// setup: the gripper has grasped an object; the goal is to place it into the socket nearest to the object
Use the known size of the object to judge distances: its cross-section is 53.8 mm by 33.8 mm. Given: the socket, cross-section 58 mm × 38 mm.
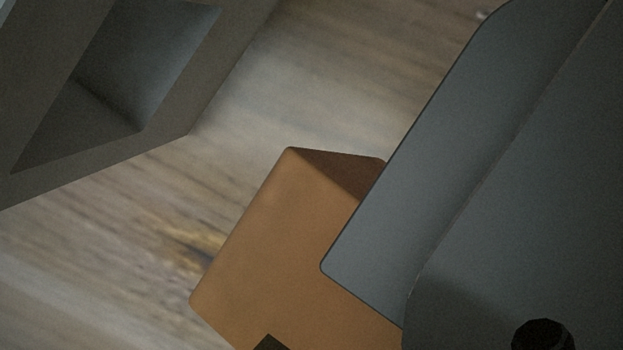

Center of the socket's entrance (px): (133, 77)
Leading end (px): (295, 218)
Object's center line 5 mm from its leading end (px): (313, 233)
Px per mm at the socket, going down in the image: 4.9
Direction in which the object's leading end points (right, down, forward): [-0.75, -0.58, 0.32]
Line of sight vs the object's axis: 72°
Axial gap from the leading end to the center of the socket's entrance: 44.0 mm
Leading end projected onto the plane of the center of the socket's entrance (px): (125, 89)
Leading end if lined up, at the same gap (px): (303, 207)
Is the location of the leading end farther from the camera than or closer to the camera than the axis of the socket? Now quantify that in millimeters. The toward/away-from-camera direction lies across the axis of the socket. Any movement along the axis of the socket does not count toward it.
0.5 mm farther
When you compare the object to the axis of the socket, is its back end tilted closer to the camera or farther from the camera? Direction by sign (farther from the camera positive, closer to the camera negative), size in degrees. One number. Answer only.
-18
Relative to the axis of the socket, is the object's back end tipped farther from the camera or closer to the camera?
Closer
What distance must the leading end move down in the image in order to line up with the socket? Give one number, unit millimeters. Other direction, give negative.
-2.9
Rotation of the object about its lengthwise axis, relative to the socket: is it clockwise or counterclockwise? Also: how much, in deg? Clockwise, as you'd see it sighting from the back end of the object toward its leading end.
2° clockwise
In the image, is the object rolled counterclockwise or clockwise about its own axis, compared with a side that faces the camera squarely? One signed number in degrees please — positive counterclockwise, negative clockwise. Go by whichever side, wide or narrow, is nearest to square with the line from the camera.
17
